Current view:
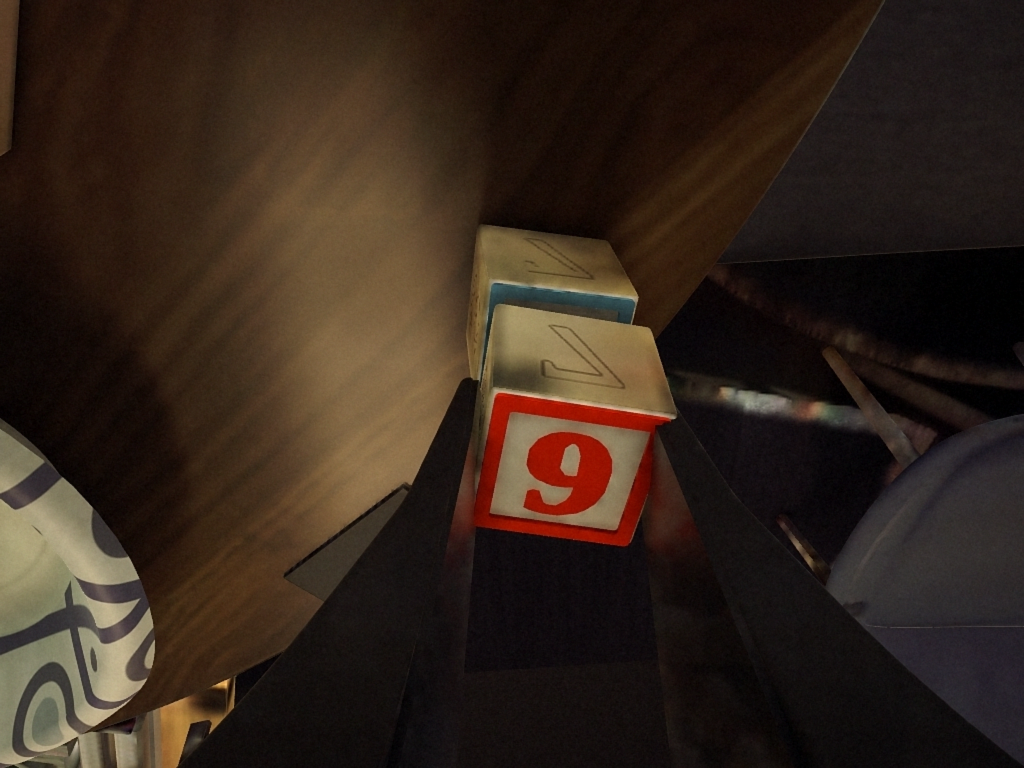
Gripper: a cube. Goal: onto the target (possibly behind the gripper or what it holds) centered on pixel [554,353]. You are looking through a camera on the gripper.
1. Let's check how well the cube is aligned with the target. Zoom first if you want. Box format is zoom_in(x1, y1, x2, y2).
zoom_in(350, 190, 690, 530)
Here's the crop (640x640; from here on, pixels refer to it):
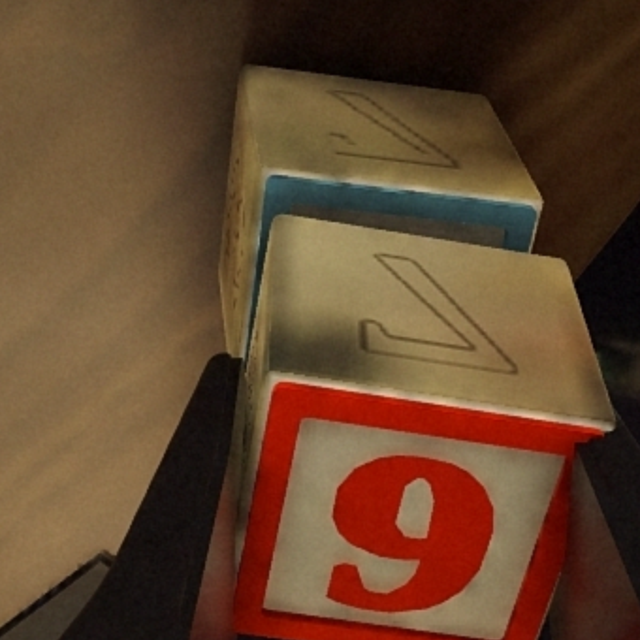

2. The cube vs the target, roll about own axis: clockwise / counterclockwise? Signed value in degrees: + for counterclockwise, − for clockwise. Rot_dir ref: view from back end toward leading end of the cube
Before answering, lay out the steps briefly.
Across its leading end, its midline runs from [251, 335] to [531, 376]
Matched to the target, that would run from [251, 337] to [531, 375]
So it's rolled about 1° clockwise
Answer: -1

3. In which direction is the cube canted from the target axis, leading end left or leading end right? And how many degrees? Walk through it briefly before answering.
Leading end at [392, 356]
20 mm back along its center line: [399, 479]
If it were straight, that would be at [418, 478]
The difference has a component of 18.9 px left
At about 10.86 px/mm, that's 18.9 / 10.86 = 1.7 mm
Its back end leans asin(1.7 / 20) = 5° that way, so its leading end points right
Answer: right, 5°

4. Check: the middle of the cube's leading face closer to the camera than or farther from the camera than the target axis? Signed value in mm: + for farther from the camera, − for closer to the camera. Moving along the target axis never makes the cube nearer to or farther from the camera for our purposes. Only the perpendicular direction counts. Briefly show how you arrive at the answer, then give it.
Leading end at [392, 356], target at [384, 307]
Gap along the axis ≈ 5.5 mm
Pushed straight on, it lands at [386, 327]
Its miss has a component of 19.8 px farther from the camera
Scale that way ≈ 7.83 px/mm
Offset = 19.8 / 7.83 = 2.5 mm
Answer: 2.5

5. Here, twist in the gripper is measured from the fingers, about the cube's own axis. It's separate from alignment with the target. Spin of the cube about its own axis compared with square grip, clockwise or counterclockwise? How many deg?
clockwise, 10°

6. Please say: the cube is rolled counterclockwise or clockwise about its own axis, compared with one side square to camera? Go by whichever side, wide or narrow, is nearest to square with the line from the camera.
clockwise
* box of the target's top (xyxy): [233, 176, 547, 422]
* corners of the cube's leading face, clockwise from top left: [273, 208], [569, 253], [496, 485], [232, 448]
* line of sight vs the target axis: 33°
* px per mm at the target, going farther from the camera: 7.9
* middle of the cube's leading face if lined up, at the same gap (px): [390, 336]
